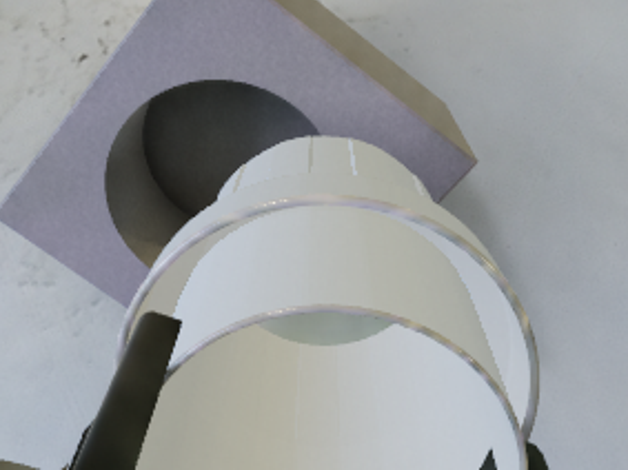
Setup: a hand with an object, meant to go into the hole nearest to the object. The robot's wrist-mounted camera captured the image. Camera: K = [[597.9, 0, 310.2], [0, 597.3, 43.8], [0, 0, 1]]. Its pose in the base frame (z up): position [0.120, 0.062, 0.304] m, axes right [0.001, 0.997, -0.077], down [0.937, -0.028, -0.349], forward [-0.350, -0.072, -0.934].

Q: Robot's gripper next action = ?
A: Shift the object 30.6 mm to the left and 10.6 mm away from the viewer. Then push it straight in.
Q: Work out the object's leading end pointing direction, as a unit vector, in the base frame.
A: [-0.54, -0.05, -0.84]
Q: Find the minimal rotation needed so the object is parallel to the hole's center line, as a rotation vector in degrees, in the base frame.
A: [1, 1, -1]
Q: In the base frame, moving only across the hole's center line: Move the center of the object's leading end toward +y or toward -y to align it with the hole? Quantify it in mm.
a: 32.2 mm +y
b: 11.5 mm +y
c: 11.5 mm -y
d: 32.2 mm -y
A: d
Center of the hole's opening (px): (221, 192)
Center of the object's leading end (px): (323, 242)
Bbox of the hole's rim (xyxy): [104, 80, 338, 294]
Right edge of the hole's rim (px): (336, 215)
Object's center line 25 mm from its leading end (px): (324, 307)
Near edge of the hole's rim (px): (241, 82)
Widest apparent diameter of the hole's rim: 236 px
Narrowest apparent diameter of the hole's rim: 212 px
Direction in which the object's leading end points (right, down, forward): [0.02, -0.21, 0.98]
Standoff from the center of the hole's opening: 33.9 mm
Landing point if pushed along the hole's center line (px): (325, 181)
